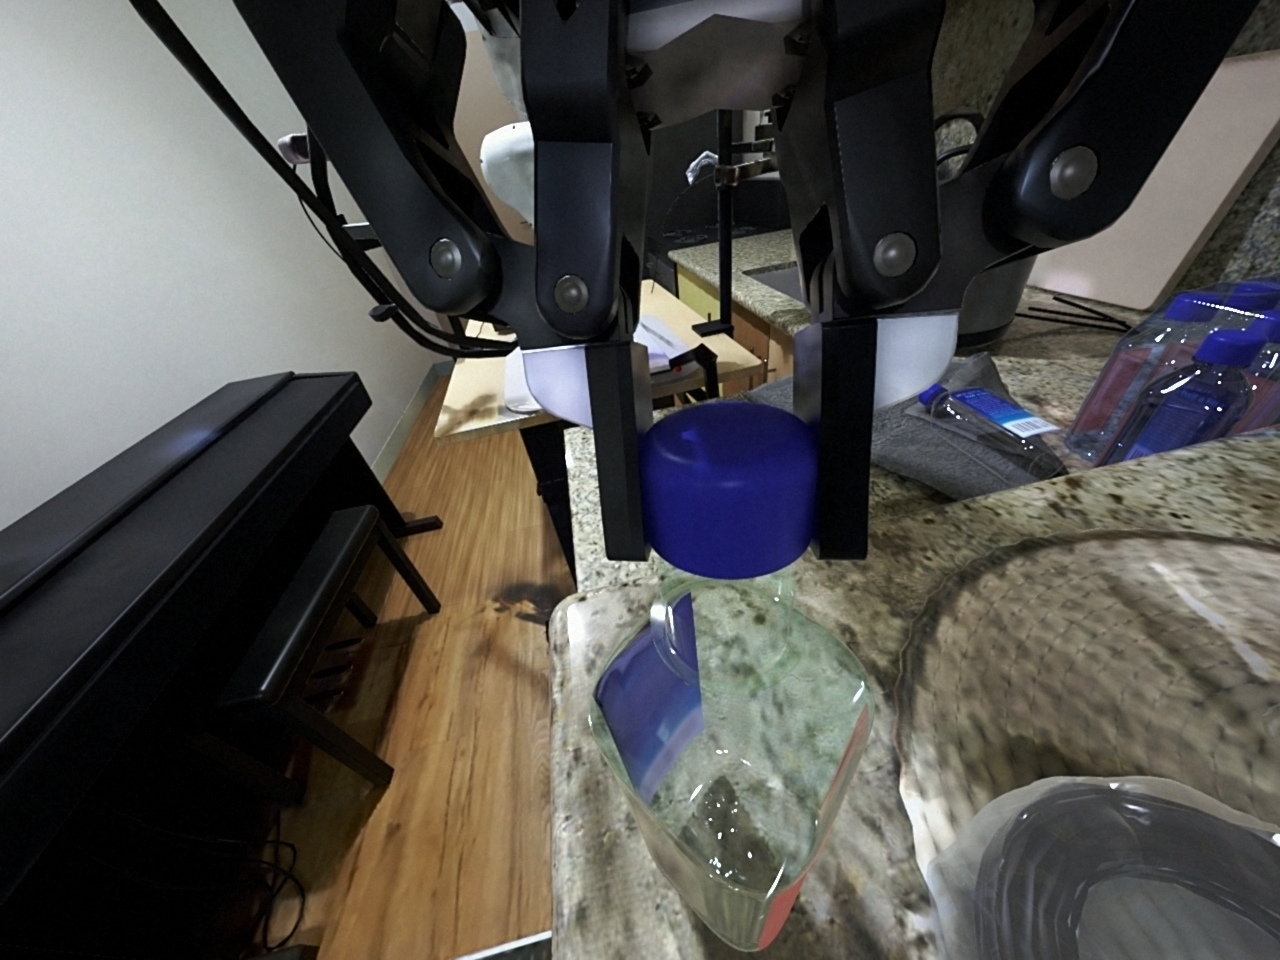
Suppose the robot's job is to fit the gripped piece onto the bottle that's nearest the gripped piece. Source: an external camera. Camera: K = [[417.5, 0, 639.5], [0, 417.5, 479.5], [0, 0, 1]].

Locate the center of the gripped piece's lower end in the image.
[725, 522]
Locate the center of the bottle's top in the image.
[724, 573]
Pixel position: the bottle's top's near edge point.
[725, 634]
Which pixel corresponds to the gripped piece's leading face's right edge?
[811, 522]
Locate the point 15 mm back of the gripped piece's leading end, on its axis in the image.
[724, 453]
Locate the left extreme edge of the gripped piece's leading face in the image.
[646, 521]
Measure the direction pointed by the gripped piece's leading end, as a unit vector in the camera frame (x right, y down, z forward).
[0.12, 0.85, 0.52]
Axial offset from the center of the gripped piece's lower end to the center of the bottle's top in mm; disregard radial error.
6.4 mm
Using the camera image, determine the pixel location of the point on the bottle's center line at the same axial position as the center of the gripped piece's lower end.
[724, 550]
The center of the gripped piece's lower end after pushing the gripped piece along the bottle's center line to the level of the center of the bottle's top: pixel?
[726, 545]
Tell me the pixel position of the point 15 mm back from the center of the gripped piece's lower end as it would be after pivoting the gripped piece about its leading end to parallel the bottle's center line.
[724, 458]
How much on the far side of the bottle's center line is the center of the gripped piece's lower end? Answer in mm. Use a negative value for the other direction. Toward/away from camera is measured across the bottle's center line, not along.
7.3
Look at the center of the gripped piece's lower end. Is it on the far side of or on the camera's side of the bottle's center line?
far side
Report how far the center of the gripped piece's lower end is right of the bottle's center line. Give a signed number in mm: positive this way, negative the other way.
0.3
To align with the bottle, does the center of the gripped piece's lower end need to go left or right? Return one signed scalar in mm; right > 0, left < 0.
-0.3
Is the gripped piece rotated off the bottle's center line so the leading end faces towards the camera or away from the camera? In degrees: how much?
6° towards
